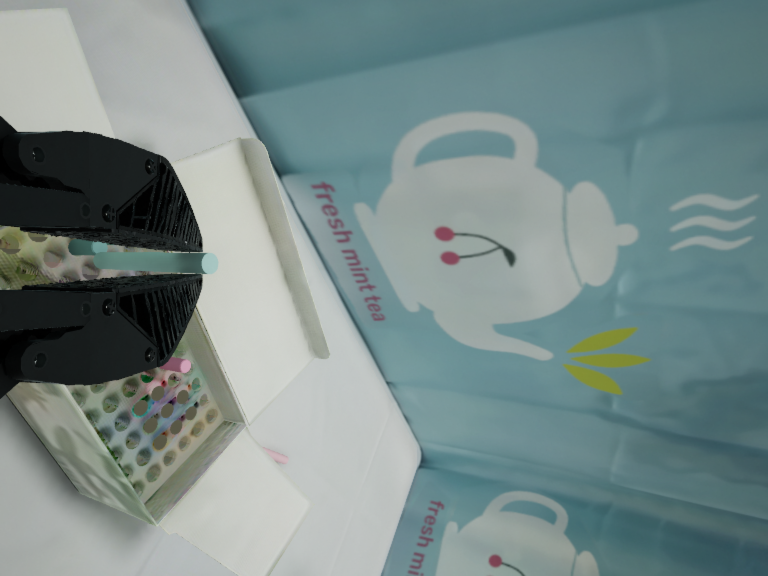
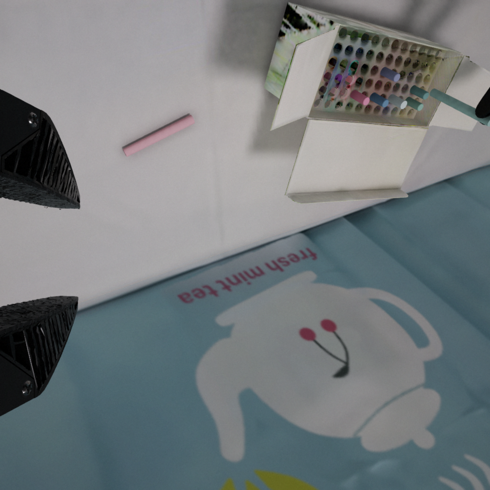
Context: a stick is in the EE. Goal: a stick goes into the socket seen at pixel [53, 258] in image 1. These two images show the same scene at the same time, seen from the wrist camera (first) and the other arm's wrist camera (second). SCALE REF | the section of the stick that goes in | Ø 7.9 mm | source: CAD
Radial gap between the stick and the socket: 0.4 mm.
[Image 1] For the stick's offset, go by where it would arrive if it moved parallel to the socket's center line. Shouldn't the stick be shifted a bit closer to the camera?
Yes

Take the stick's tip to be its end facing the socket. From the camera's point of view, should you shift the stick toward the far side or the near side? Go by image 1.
The near side
